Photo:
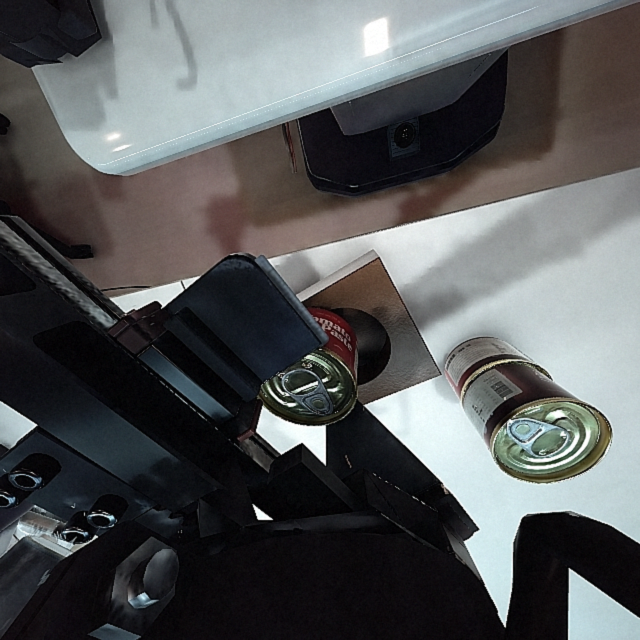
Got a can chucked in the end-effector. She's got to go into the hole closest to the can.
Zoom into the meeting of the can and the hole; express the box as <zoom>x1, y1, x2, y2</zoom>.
<zoom>150, 150, 430, 430</zoom>
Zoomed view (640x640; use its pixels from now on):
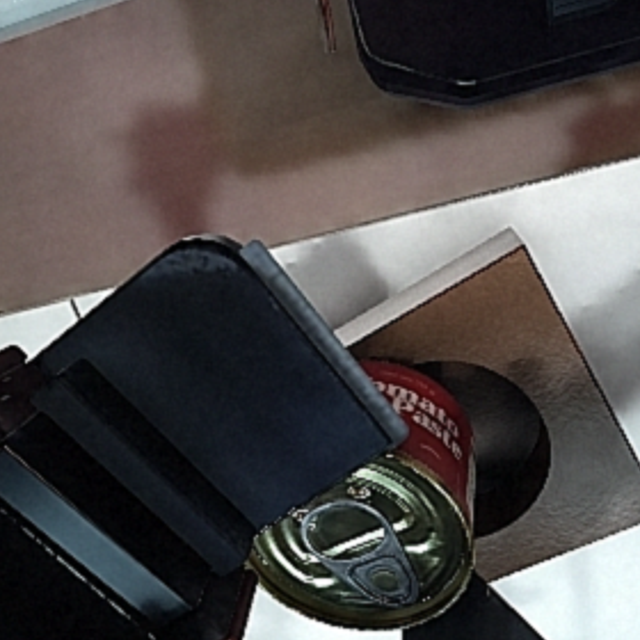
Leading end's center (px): (379, 444)
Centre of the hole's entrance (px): (446, 456)
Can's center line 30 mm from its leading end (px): (354, 519)
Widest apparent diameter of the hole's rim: 205 px
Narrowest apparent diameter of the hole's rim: 180 px
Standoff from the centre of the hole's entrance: 3.9 mm
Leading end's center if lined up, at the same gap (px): (445, 463)
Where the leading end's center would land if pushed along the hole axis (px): (381, 437)
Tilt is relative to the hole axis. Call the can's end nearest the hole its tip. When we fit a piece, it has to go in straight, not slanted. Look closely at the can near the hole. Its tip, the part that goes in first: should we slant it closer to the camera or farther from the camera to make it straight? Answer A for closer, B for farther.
B
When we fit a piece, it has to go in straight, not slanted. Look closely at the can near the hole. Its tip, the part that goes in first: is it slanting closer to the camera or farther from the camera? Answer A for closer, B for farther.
A
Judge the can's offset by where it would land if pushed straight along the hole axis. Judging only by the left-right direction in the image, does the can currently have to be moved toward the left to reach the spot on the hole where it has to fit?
No
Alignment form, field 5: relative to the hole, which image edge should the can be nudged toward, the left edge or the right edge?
Right edge
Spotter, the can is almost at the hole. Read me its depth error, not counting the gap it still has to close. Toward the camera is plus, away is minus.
+2.0 mm
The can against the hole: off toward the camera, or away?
toward the camera
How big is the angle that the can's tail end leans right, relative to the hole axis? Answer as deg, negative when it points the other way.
-1
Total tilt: 8°
